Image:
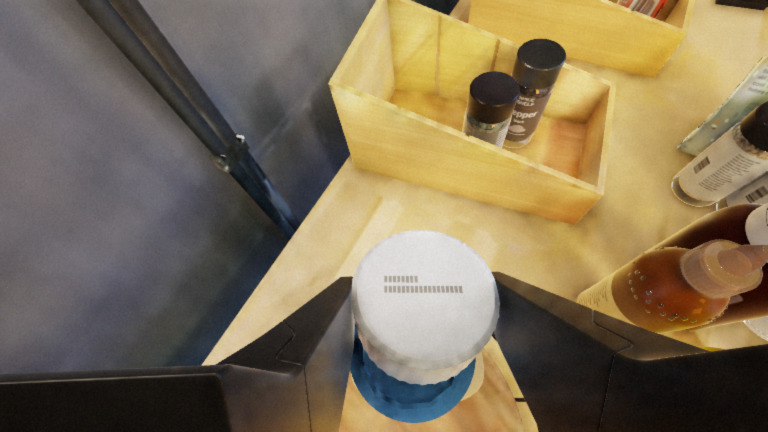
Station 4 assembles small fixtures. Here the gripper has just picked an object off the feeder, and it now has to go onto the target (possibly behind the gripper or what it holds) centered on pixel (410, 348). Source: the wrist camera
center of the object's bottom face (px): [418, 316]
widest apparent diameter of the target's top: 115 px
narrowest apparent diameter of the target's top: 106 px
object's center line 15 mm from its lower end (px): [422, 298]
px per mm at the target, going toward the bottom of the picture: 3.3
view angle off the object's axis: 21°
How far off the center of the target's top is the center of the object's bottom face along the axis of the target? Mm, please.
Can't tell exactly from nearly end-on: probably 0 to 12 mm. A look from the side would help.
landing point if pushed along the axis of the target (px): [418, 319]
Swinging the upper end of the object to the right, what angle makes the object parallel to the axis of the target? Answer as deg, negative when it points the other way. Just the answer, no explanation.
-6
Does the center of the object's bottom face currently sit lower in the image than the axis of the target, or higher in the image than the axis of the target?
higher
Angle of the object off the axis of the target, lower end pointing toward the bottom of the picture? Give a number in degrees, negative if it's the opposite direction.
10
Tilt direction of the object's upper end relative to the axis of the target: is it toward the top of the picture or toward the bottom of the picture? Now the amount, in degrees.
up, 10°
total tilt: 12°
